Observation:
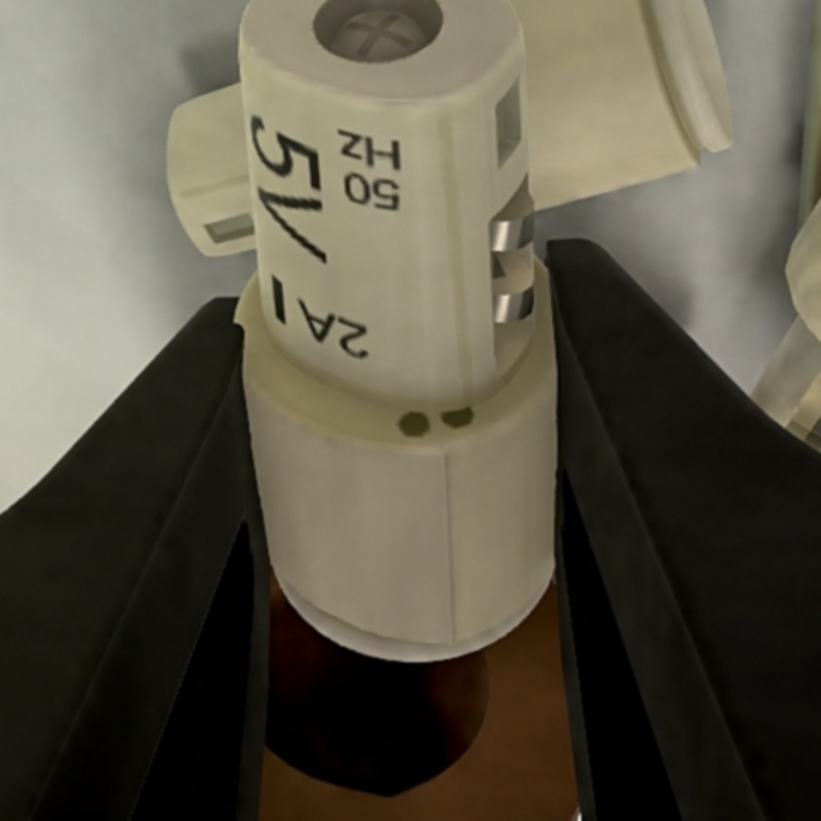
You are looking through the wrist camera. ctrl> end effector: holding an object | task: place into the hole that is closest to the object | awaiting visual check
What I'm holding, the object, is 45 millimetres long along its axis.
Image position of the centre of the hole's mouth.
x=356, y=675
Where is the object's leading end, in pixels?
x=412, y=546
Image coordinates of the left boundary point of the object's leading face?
x=273, y=533
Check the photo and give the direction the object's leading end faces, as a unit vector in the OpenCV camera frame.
[0.14, 0.72, 0.68]
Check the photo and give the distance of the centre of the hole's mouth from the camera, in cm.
16.7 cm
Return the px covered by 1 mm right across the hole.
12.0
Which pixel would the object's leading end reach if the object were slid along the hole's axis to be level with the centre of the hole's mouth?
x=372, y=797
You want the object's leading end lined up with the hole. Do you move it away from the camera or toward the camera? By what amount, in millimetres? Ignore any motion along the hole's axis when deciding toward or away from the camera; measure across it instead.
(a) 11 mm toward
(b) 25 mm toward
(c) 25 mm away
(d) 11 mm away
d
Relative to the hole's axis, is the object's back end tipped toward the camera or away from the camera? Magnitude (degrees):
1 degree away
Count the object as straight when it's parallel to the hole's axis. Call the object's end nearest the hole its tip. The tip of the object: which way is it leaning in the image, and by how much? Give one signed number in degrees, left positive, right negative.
-8°
